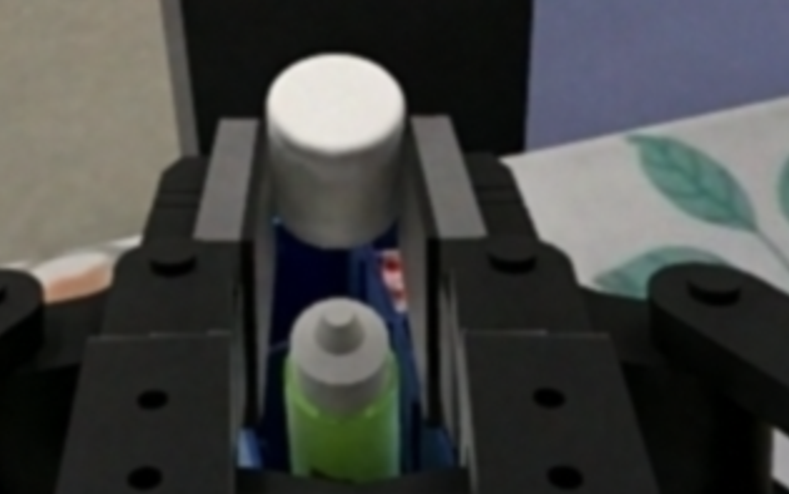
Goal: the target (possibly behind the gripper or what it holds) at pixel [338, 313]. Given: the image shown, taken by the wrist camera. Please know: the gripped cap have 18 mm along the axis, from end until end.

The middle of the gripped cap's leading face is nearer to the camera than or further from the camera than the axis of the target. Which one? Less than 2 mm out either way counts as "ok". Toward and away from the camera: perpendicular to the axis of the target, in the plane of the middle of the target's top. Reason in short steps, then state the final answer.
Lower end at [336, 196], target at [338, 313]
Gap along the axis ≈ 29.0 mm
Pushed straight on, it lands at [342, 333]
Its miss has a component of 21.0 px nearer to the camera
Scale that way ≈ 5.71 px/mm
Offset = 21.0 / 5.71 = 3.7 mm
Answer: Nearer
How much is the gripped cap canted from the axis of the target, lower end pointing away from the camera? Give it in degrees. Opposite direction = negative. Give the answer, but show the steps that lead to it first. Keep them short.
Lower end at [336, 196]
10 mm back along its center line: [335, 144]
If it were straight, that would be at [333, 143]
The difference has a component of 0.9 px nearer to the camera
At about 5.51 px/mm, that's 0.9 / 5.51 = 0.2 mm
Its back end leans asin(0.2 / 10) = 1° that way, so its lower end points further from the camera
Answer: +1
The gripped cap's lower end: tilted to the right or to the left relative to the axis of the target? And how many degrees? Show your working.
Lower end at [336, 196]
10 mm back along its center line: [335, 144]
If it were straight, that would be at [333, 143]
The difference has a component of 2.0 px to the right
At about 7.51 px/mm, that's 2.0 / 7.51 = 0.3 mm
Its back end leans asin(0.3 / 10) = 2° that way, so its lower end points to the left
Answer: 2° left
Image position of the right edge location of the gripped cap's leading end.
[401, 195]
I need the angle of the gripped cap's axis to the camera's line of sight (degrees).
42
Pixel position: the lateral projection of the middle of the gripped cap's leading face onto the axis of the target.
[331, 176]
